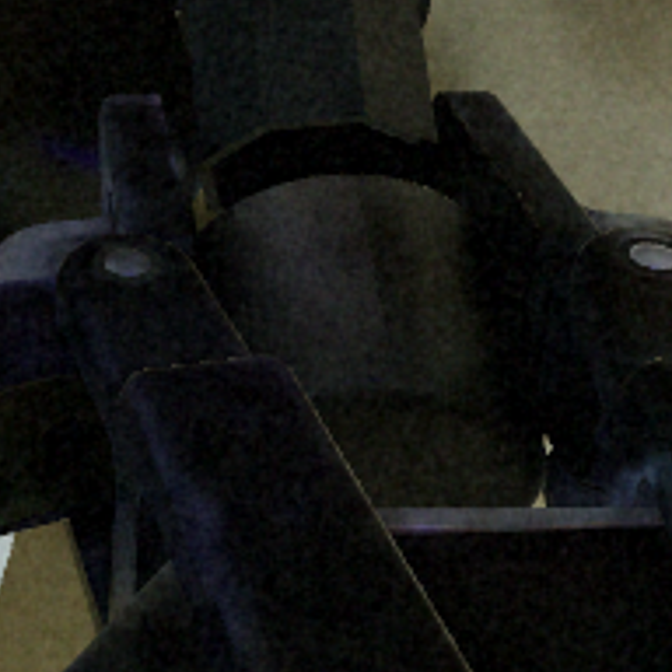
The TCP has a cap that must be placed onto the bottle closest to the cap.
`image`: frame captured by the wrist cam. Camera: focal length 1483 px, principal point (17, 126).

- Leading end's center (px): (328, 281)
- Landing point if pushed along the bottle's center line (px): (318, 174)
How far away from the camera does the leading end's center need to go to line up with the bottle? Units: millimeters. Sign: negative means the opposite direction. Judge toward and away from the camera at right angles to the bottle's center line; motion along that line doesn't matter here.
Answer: 1.0
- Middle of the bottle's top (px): (318, 178)
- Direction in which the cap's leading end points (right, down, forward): [0.01, -0.69, 0.72]
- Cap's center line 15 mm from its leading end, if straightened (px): (342, 421)
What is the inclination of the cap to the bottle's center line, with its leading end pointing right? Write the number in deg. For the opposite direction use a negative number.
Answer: -4
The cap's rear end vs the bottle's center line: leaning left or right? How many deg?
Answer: 4° right
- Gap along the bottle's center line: 12.6 mm
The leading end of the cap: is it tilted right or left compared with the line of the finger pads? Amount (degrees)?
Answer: 1° right
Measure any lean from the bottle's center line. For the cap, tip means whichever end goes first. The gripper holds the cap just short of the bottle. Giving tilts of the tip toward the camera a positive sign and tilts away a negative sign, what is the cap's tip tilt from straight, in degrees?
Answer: -15°
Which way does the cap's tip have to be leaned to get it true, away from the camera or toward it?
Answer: Toward
